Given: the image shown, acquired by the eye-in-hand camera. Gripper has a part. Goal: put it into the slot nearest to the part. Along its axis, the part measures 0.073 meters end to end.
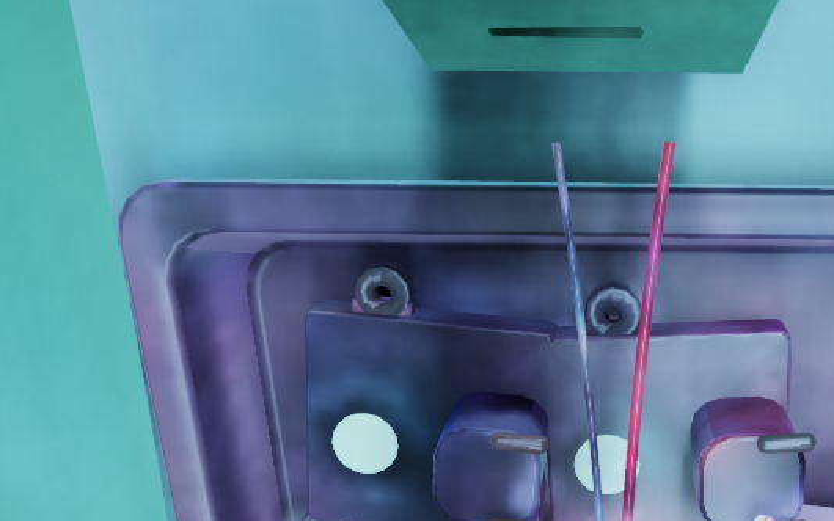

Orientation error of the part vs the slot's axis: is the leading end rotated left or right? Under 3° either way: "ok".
ok

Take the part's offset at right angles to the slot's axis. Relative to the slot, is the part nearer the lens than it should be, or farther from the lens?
Farther

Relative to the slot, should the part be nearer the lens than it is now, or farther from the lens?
Nearer

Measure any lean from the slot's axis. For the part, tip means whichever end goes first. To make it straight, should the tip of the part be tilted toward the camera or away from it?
The tip should be tilted 10° away from the camera.

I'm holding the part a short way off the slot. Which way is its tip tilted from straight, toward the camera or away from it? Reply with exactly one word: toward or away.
toward

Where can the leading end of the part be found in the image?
(613,141)

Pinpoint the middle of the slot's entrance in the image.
(565,31)

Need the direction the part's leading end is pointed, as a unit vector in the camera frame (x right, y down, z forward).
[0.00, -0.97, -0.25]

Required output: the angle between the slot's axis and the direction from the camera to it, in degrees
73°

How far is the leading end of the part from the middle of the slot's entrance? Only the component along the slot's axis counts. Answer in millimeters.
9.1 mm

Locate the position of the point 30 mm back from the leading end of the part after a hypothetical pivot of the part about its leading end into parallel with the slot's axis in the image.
(609,435)

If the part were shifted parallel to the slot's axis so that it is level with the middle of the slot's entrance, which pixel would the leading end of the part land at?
(615,48)

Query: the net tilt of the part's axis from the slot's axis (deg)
10°
